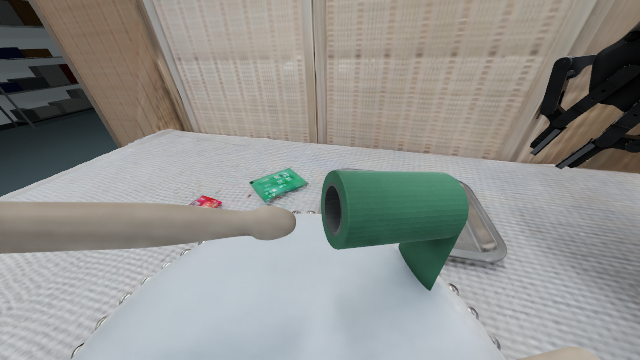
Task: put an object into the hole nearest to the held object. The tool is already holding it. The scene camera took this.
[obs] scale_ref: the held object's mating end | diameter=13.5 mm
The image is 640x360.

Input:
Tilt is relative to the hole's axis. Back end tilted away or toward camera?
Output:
away

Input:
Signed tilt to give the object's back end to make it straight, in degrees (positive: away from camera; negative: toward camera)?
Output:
-2.0°

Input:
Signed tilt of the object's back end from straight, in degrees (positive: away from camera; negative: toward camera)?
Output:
+2.0°

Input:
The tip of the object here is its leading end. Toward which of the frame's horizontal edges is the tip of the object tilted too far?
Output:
Toward the bottom edge

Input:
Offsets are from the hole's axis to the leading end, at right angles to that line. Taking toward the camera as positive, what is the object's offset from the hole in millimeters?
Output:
-8.0 mm

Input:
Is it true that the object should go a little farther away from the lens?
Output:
No

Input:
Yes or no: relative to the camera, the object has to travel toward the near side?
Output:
Yes

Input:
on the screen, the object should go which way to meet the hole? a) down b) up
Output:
b

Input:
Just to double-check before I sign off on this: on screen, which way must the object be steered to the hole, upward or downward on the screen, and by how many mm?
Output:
Upward, 4.5 mm

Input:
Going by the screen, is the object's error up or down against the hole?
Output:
The error is down on the screen.
